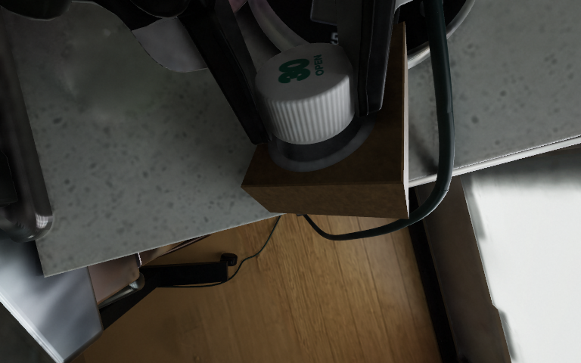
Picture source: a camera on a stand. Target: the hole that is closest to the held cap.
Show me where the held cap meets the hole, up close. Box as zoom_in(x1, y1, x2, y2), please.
zoom_in(260, 30, 440, 210)
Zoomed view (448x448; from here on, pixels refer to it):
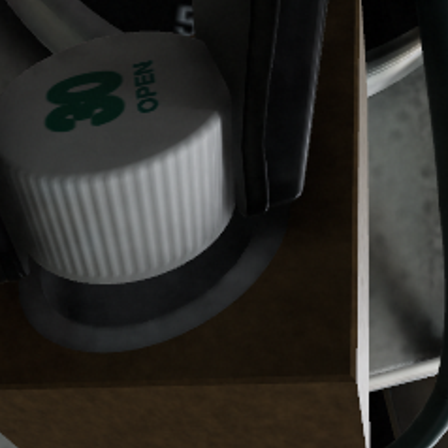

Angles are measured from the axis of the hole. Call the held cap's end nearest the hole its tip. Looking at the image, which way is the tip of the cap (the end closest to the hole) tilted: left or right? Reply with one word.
left

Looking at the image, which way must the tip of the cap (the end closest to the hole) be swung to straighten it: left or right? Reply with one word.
right

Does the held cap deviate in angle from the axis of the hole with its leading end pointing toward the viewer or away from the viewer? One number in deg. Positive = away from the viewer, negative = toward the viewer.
4.3

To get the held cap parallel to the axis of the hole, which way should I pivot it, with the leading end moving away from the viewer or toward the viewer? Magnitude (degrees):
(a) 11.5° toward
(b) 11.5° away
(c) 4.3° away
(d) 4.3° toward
d

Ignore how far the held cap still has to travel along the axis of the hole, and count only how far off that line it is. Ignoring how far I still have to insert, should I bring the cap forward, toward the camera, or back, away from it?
I should bring it forward.

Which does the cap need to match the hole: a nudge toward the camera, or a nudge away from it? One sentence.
It needs a nudge toward the camera.
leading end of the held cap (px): [124, 204]
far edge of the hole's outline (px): [112, 178]
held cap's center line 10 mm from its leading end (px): [111, 140]
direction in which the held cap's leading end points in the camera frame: [0.22, 0.55, 0.80]
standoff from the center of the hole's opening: 4.6 mm
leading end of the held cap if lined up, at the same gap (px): [128, 211]
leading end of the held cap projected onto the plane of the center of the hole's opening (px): [135, 228]
